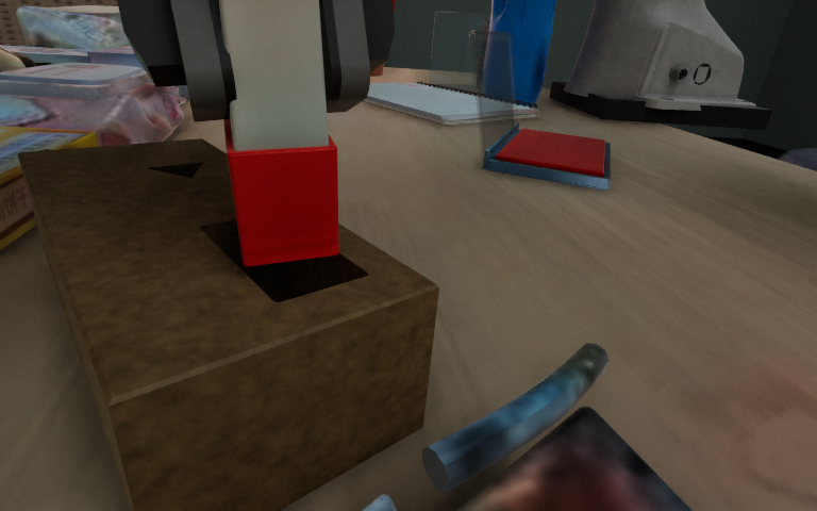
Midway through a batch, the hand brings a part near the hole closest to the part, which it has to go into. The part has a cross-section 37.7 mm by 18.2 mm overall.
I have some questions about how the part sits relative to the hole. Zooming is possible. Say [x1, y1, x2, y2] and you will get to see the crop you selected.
[100, 0, 510, 410]
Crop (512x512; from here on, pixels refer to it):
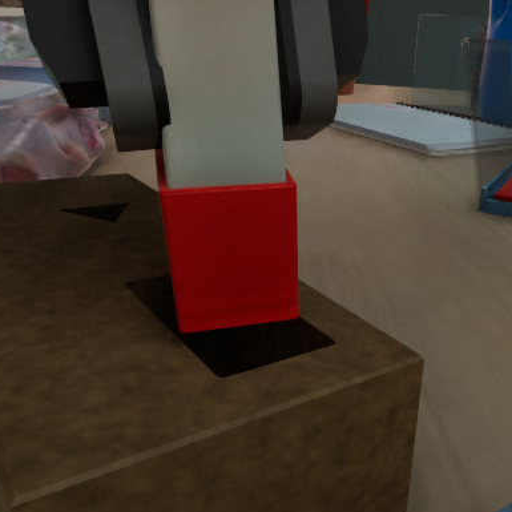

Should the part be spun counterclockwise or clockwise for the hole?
Counterclockwise

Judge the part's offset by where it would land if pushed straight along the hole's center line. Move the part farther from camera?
No

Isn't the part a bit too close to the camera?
No
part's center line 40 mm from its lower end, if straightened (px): (216, 20)

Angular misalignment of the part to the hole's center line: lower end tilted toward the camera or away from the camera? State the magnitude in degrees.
away, 5°

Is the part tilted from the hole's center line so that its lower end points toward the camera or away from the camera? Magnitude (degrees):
away, 5°
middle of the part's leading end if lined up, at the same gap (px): (221, 286)
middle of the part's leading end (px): (226, 271)
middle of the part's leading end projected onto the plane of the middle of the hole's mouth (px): (227, 295)

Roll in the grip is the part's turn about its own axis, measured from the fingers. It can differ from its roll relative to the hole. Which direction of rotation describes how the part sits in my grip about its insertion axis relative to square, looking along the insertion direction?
Clockwise
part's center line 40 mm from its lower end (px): (204, 21)
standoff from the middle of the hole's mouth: 4.6 mm
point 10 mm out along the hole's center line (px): (220, 255)
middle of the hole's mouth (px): (222, 310)
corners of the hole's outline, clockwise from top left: (122, 282), (225, 264), (338, 343), (219, 379)

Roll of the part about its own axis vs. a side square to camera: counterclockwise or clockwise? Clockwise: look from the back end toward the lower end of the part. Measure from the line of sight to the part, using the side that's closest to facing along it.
counterclockwise
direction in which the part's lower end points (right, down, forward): [-0.06, 0.85, 0.52]
